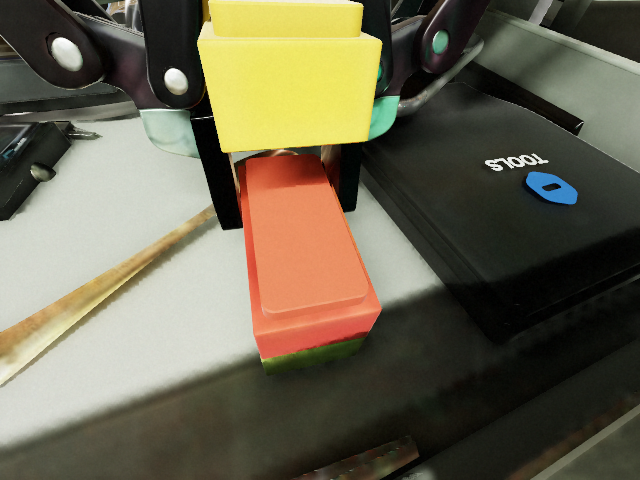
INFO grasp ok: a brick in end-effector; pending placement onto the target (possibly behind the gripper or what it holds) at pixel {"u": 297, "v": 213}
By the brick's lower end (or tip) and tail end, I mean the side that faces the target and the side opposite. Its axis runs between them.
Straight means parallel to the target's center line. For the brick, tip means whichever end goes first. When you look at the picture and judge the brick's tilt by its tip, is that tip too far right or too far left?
The tip is too far right.
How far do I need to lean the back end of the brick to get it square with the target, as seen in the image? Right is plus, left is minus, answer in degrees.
2°
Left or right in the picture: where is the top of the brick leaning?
Left
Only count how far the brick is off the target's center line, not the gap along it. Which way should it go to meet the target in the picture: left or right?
Right
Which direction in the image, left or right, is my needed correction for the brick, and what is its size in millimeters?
Right, 5.0 mm
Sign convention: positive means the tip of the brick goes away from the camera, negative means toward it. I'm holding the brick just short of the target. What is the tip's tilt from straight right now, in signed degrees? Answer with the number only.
-8
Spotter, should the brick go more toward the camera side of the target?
Yes
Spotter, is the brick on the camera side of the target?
No
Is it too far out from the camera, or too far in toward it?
Too far out from the camera, 26.8 mm.
